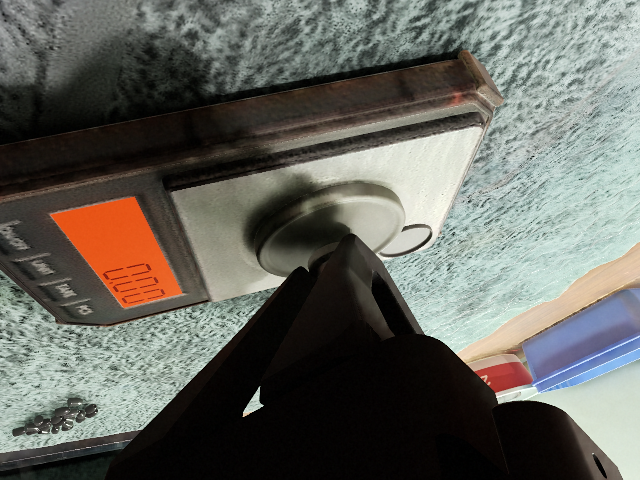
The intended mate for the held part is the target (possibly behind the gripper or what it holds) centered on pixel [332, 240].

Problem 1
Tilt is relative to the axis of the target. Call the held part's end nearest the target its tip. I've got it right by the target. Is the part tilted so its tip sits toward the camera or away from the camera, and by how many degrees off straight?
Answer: Tip away from the camera, 8°
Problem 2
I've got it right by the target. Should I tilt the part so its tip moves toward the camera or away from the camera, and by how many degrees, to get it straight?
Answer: Tip toward the camera, 8°
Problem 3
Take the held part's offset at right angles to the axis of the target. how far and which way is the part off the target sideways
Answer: 1.0 mm left
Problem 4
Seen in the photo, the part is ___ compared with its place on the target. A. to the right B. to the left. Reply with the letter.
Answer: B
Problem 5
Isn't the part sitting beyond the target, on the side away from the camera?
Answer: Yes
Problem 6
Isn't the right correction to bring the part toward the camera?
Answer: Yes
